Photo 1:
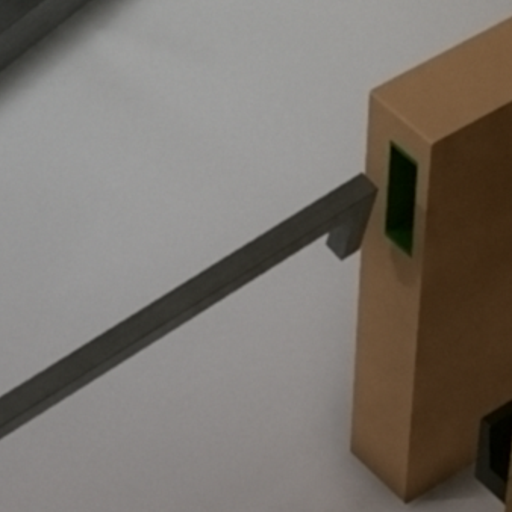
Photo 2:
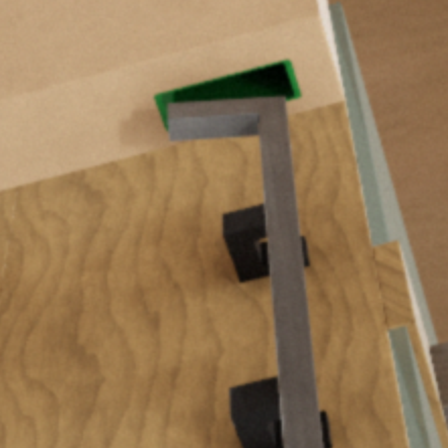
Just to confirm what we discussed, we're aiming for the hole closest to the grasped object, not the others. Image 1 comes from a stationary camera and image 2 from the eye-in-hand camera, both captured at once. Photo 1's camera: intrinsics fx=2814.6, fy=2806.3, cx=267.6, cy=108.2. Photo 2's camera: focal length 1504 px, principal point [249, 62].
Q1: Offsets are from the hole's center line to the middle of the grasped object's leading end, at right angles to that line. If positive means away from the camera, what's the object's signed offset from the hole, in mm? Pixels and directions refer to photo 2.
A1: -2.0 mm
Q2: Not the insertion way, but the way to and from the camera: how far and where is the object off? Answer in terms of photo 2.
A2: 2.0 mm too close to the camera
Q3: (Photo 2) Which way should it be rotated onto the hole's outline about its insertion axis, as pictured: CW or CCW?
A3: CCW
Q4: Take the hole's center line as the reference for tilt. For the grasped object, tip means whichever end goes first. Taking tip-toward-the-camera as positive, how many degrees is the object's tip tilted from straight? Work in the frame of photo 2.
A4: 3 degrees
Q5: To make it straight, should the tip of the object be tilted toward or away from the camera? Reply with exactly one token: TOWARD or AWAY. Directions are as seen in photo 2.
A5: AWAY
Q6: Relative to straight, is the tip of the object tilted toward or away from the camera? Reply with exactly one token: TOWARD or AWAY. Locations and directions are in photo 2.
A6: TOWARD
